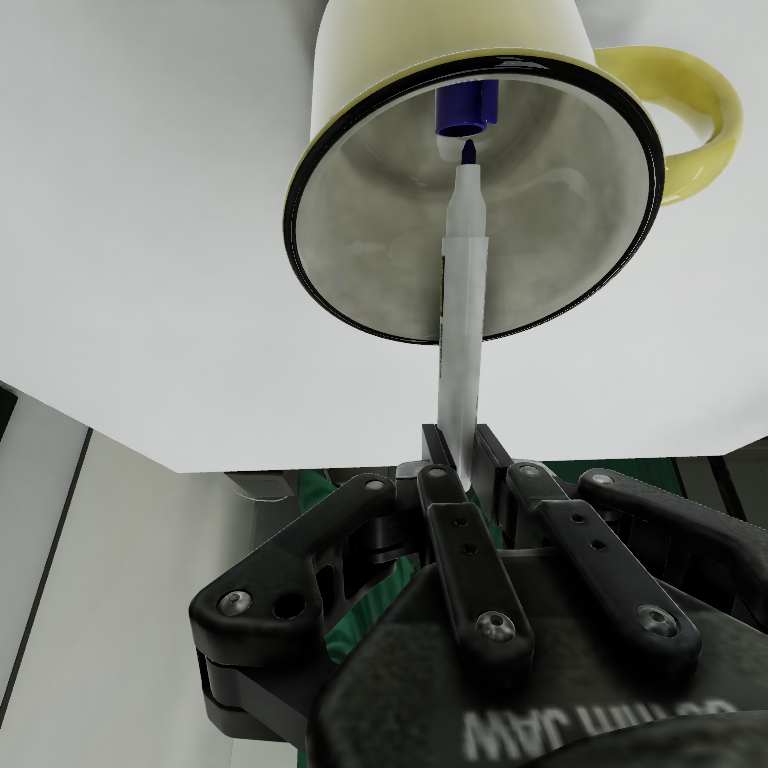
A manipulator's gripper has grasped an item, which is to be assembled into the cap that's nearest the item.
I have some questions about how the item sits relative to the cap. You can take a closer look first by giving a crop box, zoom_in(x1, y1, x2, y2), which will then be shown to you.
zoom_in(390, 110, 530, 250)
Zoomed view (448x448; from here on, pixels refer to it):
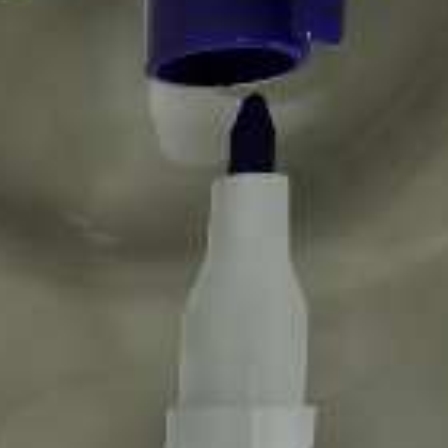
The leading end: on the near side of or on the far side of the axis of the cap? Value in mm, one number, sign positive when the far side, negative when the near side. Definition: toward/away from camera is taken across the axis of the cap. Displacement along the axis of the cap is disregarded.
-0.2
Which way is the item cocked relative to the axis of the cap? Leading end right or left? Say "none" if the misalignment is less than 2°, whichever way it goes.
none
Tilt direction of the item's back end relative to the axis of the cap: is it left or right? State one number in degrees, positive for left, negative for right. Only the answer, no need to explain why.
1
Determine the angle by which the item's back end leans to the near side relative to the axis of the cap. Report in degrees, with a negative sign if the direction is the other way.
-1
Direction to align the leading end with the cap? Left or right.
Left
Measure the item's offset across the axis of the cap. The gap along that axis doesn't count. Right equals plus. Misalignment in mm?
2.8 mm
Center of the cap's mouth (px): [225, 67]
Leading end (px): [254, 92]
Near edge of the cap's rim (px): [225, 48]
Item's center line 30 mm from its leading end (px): [239, 423]
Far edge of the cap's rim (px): [226, 85]
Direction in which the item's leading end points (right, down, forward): [-0.01, -0.95, -0.32]
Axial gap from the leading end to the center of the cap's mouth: 2.4 mm
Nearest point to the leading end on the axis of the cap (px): [225, 95]
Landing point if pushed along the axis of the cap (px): [255, 64]
